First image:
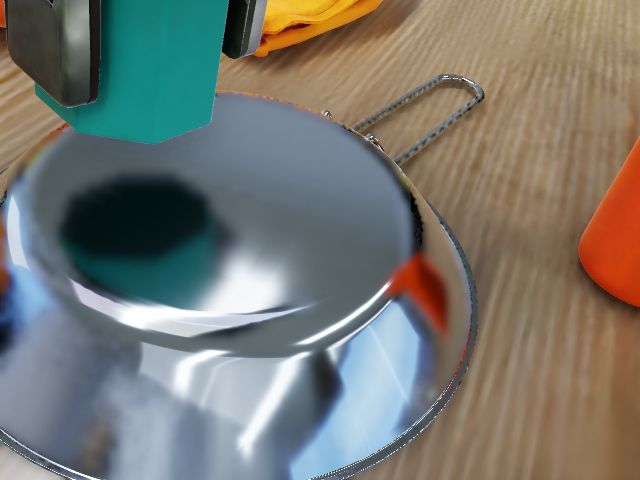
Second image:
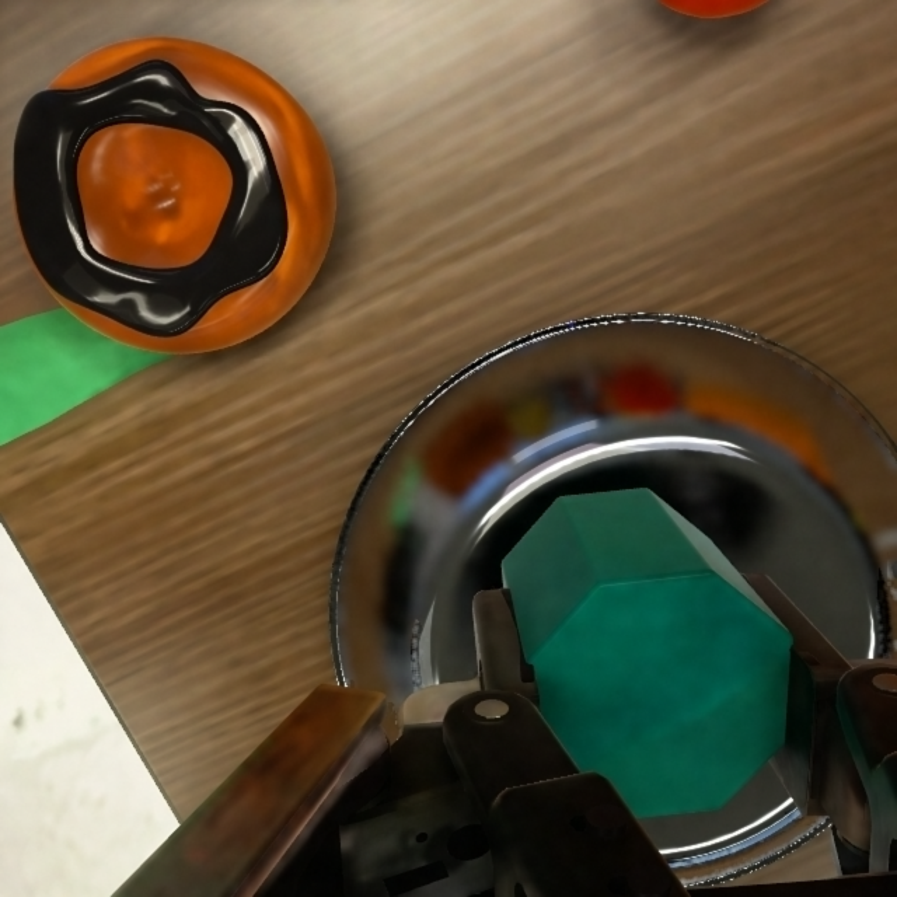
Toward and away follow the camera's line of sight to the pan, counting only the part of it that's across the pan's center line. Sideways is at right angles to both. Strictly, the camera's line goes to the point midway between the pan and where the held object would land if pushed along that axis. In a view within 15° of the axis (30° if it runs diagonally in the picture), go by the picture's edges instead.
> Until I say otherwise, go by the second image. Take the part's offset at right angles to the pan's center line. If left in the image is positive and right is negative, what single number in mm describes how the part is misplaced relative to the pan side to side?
+1.2 mm
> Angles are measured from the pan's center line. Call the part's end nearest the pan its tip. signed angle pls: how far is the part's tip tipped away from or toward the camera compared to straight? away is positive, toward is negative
-5°
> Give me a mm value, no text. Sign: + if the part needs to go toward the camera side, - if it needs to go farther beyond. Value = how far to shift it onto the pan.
-24.4
